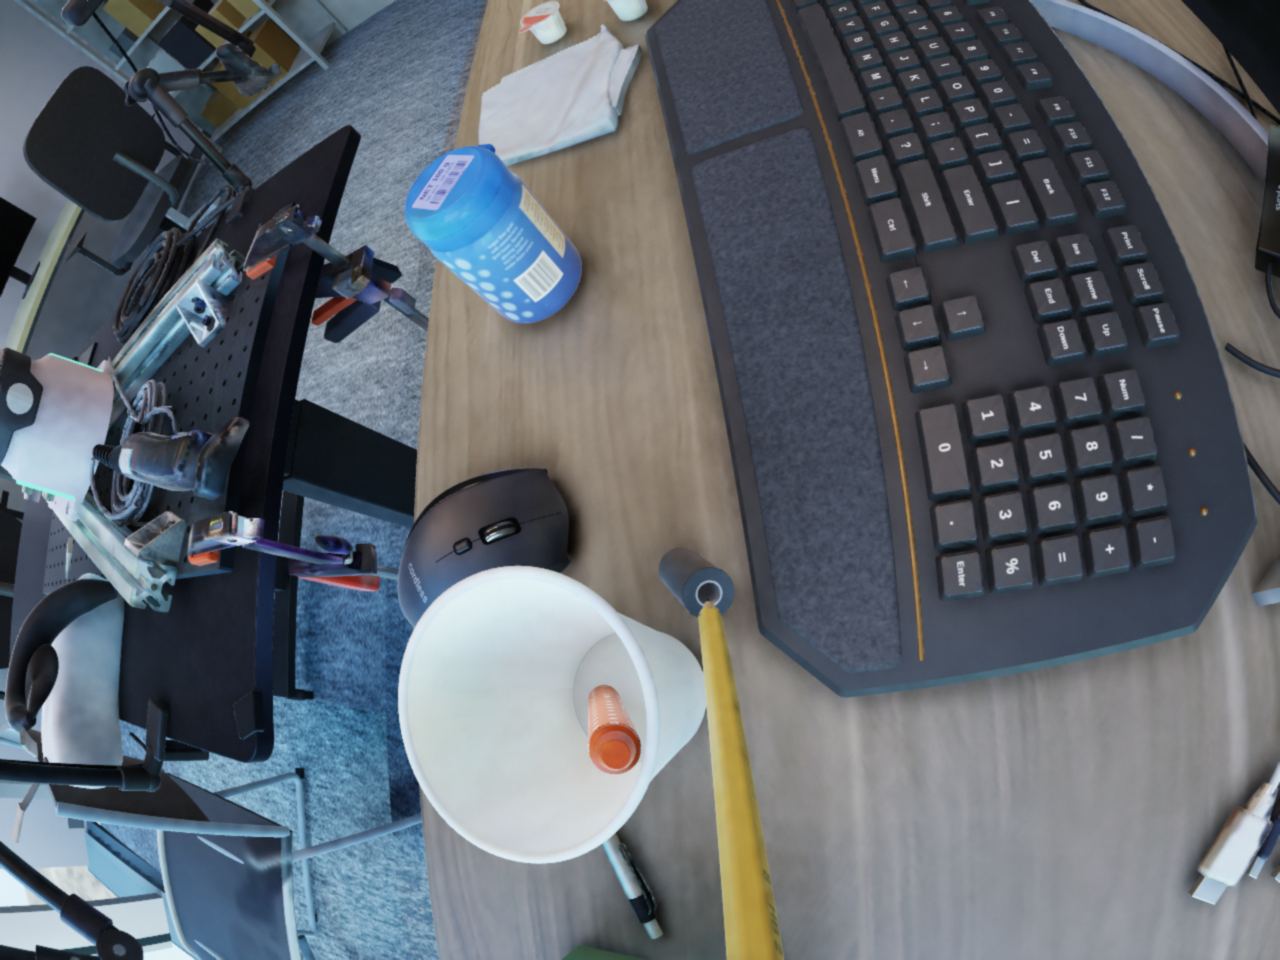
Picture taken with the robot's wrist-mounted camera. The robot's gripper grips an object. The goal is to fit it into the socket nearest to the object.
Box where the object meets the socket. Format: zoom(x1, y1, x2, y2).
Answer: zoom(640, 550, 740, 650)
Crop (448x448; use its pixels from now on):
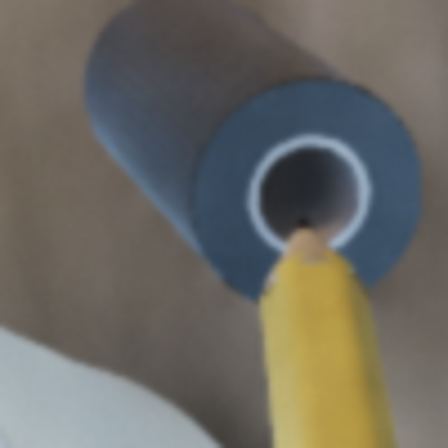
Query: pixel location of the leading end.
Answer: (302, 221)
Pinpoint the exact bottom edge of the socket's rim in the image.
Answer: (308, 248)
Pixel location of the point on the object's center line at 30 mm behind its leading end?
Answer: (326, 381)
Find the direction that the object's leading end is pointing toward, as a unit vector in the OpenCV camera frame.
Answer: [0.05, -0.16, 0.99]
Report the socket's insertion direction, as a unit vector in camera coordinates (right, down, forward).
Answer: [-0.13, -0.03, 0.99]
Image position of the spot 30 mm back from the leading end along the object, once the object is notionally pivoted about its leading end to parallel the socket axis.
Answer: (414, 323)
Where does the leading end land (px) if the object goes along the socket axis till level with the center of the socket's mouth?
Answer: (278, 199)
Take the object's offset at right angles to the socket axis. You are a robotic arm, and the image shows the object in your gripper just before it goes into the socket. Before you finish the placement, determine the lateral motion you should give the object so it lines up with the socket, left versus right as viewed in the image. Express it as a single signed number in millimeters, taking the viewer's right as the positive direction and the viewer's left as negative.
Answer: +3 mm
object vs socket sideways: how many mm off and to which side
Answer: 3 mm, left
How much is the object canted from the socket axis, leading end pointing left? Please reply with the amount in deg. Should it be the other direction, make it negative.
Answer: -11
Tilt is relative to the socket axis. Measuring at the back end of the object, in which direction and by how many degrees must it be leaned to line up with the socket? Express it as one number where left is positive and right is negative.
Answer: -11°
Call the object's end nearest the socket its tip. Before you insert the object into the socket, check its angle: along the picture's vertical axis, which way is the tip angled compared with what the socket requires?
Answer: Up
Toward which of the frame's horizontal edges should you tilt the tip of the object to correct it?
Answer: Toward the bottom edge
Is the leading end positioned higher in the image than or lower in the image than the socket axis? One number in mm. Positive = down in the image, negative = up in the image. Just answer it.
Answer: 0
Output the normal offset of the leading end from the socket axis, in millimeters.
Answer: 3 mm
